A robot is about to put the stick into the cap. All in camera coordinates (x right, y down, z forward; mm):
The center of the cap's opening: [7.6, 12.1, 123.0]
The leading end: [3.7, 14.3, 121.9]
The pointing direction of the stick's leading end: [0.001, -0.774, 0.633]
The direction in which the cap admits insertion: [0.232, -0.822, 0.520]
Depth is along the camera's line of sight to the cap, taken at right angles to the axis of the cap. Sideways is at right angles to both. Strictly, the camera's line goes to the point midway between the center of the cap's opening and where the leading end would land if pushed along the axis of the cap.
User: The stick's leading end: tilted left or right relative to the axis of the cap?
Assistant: Left

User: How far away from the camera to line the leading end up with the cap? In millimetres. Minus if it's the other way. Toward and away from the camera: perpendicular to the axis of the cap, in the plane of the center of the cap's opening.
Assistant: -1

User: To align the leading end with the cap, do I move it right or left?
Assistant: Right

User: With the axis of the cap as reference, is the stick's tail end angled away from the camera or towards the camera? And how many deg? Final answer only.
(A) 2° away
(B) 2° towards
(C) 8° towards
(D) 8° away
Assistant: C
